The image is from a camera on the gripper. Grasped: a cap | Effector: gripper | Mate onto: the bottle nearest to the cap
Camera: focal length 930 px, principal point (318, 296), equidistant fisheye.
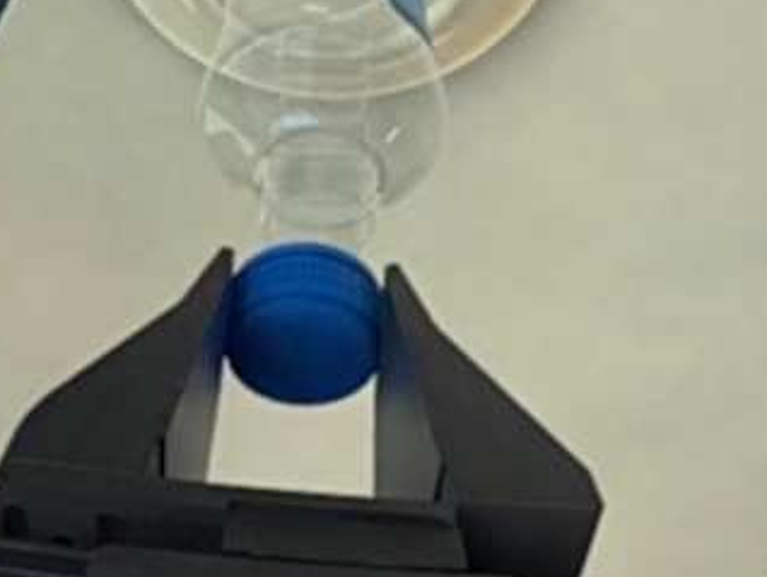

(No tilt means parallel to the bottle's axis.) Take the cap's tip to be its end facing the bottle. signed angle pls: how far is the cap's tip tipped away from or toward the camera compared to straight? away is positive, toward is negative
+4°
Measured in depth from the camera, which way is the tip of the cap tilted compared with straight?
Away from the camera
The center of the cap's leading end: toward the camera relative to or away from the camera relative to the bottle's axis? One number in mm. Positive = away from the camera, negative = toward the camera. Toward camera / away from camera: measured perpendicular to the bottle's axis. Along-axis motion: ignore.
-1.7
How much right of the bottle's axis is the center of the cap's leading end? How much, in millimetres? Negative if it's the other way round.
-2.3
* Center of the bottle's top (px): (318, 229)
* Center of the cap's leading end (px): (305, 300)
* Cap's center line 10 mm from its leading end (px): (303, 335)
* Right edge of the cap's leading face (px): (382, 303)
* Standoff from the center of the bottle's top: 23.0 mm
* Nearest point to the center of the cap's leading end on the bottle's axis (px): (316, 306)
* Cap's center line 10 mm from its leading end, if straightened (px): (303, 337)
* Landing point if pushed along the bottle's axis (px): (308, 223)
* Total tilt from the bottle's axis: 4°
